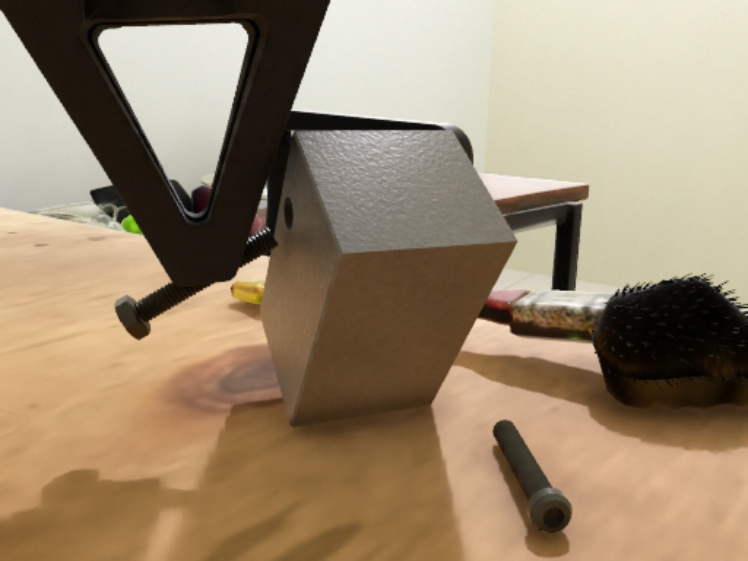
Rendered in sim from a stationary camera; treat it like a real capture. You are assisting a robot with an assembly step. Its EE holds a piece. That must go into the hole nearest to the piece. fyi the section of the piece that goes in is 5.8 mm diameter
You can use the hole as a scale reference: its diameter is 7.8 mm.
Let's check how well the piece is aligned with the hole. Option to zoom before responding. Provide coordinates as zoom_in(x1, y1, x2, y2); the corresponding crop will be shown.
zoom_in(180, 150, 330, 300)
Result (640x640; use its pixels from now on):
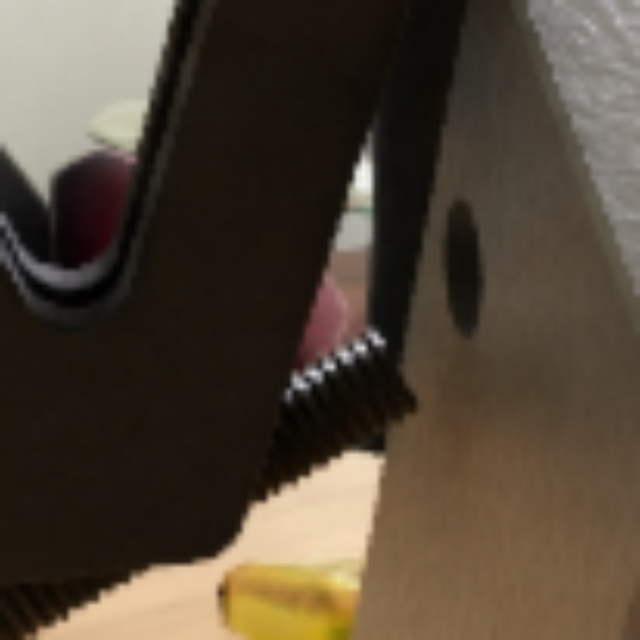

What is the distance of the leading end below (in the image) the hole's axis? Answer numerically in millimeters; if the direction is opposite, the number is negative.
5.4

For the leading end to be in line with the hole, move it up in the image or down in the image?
Up

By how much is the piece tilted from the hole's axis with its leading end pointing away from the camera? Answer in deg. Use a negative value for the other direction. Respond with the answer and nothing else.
-13

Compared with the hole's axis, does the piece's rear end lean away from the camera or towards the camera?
Away

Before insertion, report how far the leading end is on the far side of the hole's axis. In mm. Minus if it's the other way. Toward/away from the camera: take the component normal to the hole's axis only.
6.1

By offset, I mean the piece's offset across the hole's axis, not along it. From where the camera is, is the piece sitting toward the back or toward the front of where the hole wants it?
back

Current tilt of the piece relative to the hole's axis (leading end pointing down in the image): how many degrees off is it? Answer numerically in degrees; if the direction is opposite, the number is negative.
-27

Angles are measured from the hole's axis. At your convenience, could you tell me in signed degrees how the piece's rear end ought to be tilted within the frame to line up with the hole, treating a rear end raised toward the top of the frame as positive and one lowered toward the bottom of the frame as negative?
+27°

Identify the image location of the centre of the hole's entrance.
(462, 268)

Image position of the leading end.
(397, 368)

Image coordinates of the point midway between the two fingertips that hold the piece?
(105, 554)

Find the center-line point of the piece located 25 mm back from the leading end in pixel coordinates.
(17, 589)

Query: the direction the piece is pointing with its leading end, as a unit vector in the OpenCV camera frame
[0.86, -0.51, 0.10]

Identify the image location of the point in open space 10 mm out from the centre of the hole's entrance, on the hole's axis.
(287, 276)

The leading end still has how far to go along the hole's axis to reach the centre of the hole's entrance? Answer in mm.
2.6 mm

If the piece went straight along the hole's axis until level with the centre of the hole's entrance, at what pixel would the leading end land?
(440, 365)

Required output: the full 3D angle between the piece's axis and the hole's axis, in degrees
30°
